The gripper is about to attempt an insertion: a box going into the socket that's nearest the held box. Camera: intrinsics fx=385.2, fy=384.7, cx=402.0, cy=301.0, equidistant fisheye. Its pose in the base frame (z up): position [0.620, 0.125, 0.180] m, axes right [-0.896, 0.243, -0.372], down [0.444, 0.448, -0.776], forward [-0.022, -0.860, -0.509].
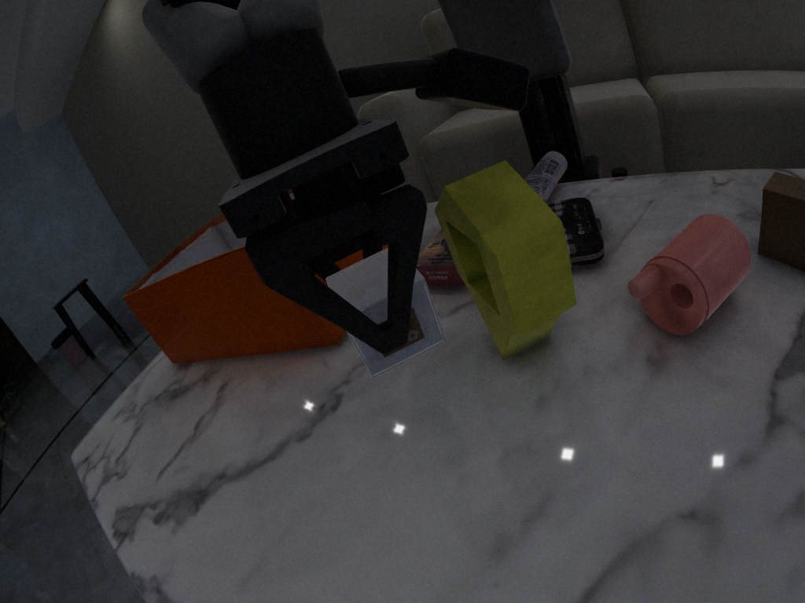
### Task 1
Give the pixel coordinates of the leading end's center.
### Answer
[421, 291]

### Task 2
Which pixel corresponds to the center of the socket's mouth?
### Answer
[472, 266]

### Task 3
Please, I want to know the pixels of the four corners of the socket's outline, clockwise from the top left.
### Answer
[445, 220], [477, 244], [500, 316], [468, 282]

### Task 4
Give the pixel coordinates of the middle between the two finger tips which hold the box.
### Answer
[382, 324]

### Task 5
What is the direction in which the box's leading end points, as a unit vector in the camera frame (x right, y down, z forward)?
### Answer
[0.89, -0.44, 0.09]

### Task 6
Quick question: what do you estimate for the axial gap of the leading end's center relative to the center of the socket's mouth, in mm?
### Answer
31 mm

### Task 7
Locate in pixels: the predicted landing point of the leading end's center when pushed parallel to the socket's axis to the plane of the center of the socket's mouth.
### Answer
[472, 266]

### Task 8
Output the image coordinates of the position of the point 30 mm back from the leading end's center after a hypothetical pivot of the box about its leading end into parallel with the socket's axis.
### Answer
[371, 316]

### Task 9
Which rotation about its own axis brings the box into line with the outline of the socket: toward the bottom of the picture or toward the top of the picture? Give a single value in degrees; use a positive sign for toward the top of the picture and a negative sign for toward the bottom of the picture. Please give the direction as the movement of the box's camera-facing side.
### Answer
6.4

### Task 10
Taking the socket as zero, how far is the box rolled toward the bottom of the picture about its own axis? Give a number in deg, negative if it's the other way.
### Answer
6.4

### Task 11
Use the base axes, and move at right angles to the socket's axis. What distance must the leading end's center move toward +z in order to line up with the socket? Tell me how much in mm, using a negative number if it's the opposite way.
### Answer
0

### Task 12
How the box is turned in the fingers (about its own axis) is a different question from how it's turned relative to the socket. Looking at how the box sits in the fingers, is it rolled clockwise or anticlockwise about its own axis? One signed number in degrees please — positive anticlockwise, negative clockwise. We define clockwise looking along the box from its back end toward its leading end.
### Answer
-4.2

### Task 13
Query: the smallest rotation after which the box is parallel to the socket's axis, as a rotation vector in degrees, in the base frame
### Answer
[0, 2, -3]

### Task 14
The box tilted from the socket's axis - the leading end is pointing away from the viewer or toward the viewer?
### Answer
away

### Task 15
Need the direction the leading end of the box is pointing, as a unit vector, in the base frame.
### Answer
[-1.00, -0.06, -0.04]

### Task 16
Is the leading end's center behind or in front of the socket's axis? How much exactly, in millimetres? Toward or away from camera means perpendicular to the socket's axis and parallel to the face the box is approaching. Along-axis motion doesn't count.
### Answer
Unclear from this view: probably between 4 mm in front and 7 mm behind. A closer look or another angle would help.

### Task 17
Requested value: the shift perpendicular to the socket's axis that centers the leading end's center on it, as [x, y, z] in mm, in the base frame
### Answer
[0.0, -0.2, -0.2]

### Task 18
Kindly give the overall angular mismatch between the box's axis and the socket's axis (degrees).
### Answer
4.1 deg
